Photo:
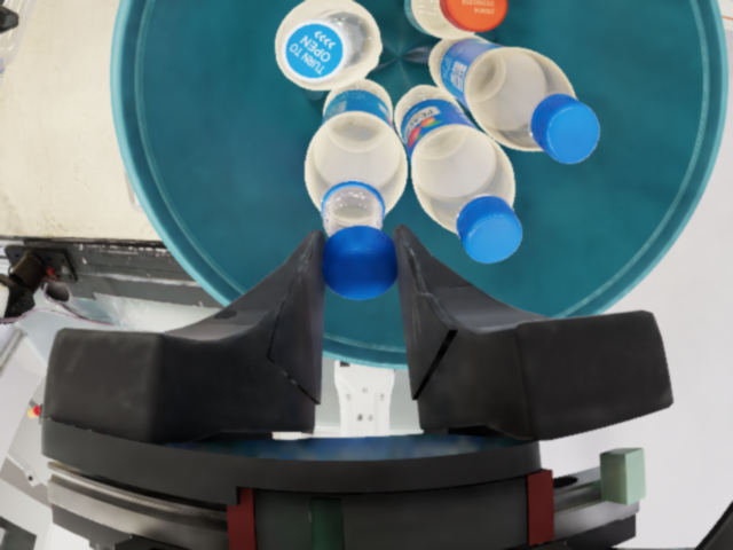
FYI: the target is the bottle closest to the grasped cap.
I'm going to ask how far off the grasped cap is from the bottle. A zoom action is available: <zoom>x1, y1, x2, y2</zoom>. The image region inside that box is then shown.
<zoom>270, 180, 410, 320</zoom>
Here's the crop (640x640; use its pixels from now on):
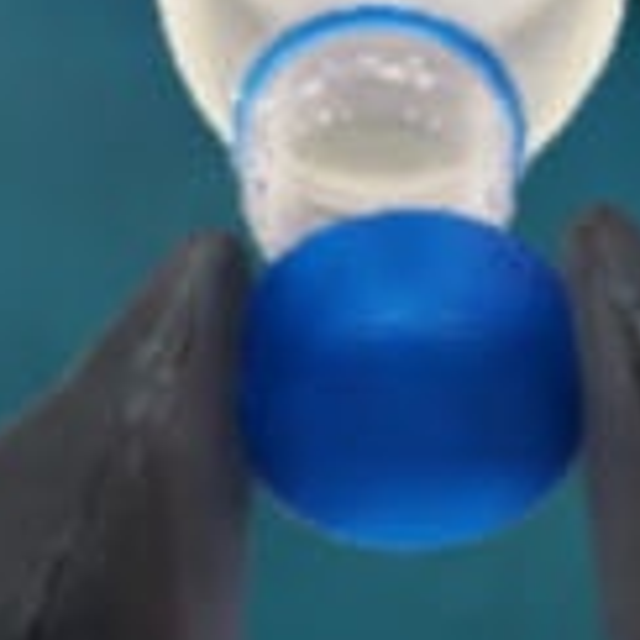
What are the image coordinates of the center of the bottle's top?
(375, 211)
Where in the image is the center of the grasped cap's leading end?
(409, 342)
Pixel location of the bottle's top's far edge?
(373, 313)
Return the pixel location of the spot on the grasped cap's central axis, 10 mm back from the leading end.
(412, 419)
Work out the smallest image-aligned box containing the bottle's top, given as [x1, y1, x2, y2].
[249, 100, 500, 312]
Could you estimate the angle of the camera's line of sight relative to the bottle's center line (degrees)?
33
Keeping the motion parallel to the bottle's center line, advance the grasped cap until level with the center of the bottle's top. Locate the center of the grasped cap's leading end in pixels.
(410, 232)
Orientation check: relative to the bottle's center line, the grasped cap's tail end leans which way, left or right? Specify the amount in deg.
2° right
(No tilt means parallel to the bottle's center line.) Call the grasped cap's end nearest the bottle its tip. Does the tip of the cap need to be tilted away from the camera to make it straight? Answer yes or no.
yes
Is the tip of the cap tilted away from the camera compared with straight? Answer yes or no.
no
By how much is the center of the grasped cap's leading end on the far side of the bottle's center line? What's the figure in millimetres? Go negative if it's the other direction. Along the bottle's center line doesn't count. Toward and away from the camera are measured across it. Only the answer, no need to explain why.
2
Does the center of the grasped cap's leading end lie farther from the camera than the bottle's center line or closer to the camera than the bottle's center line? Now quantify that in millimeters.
2 mm farther
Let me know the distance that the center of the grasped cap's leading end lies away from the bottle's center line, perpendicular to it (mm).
4
